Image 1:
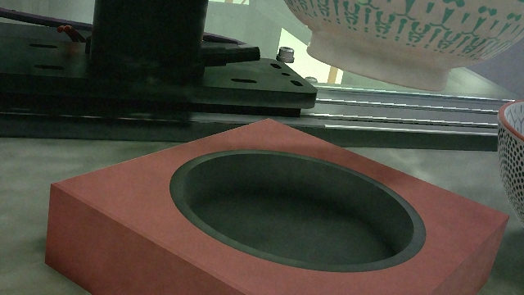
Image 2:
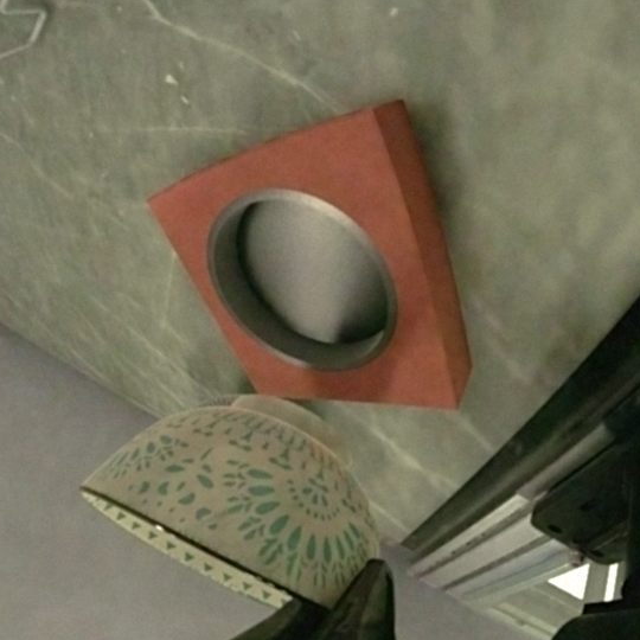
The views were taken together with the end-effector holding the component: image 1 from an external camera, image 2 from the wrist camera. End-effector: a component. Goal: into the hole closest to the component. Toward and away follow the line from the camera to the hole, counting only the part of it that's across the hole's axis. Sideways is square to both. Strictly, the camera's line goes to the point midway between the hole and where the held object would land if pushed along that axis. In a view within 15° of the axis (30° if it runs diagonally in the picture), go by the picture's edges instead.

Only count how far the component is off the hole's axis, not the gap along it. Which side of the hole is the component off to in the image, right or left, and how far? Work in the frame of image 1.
Right, 16.0 mm
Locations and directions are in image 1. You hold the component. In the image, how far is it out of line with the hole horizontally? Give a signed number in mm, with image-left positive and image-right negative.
-16.0 mm
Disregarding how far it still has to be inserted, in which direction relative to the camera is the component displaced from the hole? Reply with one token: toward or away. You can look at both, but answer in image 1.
away
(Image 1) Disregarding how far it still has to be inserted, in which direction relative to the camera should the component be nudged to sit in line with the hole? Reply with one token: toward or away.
toward
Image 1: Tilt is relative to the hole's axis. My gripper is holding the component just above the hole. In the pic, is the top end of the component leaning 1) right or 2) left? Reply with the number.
1
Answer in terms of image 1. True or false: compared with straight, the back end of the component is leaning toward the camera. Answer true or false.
false
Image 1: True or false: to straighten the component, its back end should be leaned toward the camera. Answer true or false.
true
